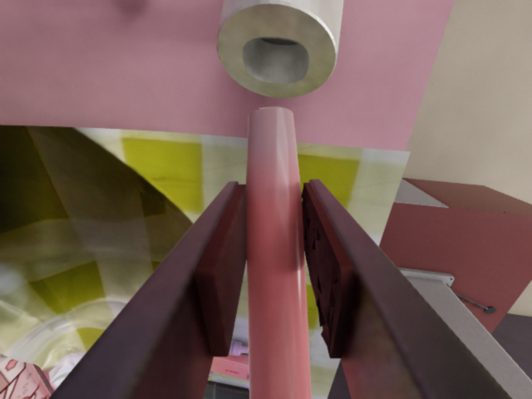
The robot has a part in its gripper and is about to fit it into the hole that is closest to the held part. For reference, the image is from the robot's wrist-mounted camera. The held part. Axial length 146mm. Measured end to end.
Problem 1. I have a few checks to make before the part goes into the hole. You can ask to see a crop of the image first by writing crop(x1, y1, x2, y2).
crop(120, 0, 420, 300)
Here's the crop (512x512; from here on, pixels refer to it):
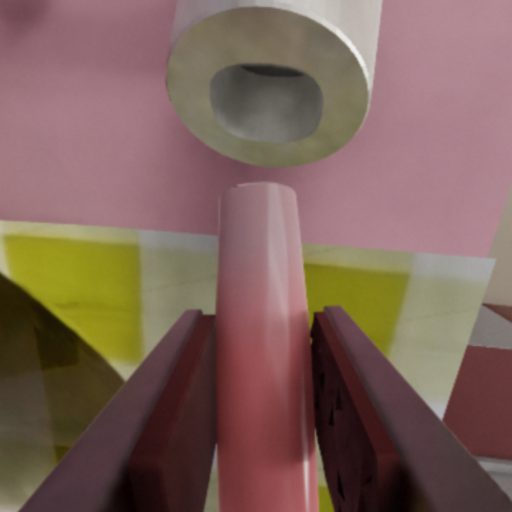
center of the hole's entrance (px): [265, 108]
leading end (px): [257, 195]
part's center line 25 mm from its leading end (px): [261, 311]
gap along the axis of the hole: 15.1 mm
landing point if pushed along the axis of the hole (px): [267, 129]
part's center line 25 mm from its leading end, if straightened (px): [240, 310]
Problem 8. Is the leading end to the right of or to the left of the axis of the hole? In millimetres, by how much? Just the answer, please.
0.9 mm right
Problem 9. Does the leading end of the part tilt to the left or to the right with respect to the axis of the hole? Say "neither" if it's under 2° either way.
left
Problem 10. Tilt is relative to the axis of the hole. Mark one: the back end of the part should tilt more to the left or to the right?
left
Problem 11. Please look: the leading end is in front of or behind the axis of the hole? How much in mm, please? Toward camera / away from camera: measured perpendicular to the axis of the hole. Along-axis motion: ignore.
5.9 mm behind
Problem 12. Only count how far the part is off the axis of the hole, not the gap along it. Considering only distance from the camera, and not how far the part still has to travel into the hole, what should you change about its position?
Move it closer to the camera
